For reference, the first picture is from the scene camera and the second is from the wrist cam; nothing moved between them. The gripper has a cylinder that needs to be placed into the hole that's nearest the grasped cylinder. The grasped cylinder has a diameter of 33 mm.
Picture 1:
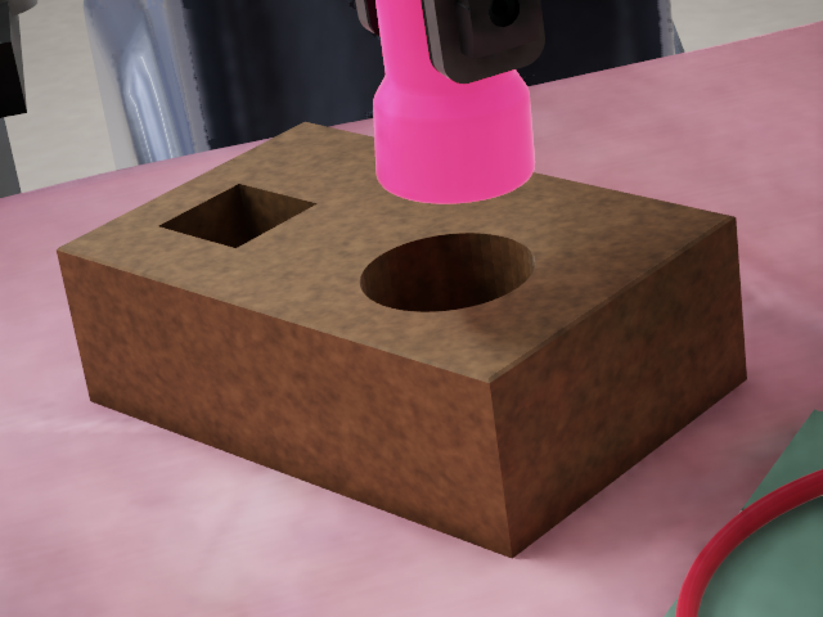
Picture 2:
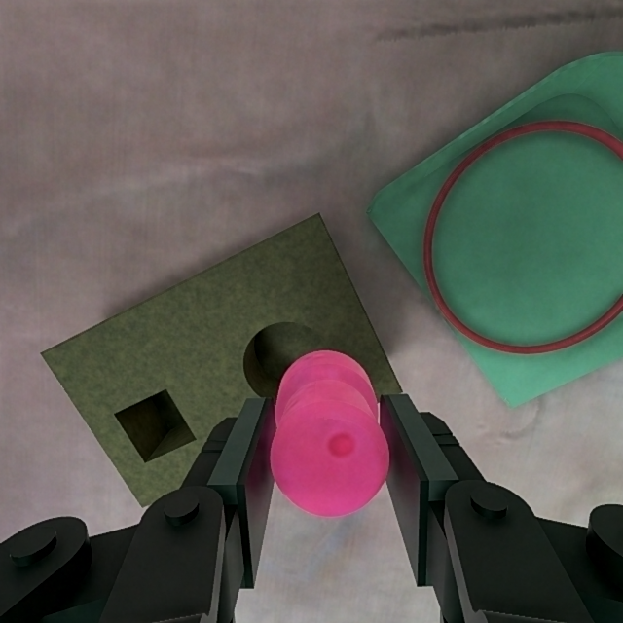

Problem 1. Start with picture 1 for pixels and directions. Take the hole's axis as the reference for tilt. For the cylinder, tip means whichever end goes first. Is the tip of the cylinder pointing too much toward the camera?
Yes
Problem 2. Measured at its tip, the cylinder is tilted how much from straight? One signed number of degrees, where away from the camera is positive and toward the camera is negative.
-2°
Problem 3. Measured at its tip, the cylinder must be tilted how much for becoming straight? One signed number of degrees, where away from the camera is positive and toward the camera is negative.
+2°
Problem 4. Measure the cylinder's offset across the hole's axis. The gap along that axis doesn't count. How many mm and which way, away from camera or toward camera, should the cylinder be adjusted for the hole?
15 mm away from the camera.
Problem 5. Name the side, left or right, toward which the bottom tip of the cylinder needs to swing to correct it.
right
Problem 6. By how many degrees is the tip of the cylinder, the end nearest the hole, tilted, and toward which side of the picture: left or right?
4° to the left
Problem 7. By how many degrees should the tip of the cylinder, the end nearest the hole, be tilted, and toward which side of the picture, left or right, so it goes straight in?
4° to the right
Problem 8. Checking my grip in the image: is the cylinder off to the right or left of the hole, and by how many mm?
Right, 5 mm
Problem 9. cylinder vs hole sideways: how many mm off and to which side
5 mm, right
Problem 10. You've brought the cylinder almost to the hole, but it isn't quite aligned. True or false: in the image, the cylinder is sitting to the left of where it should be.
False
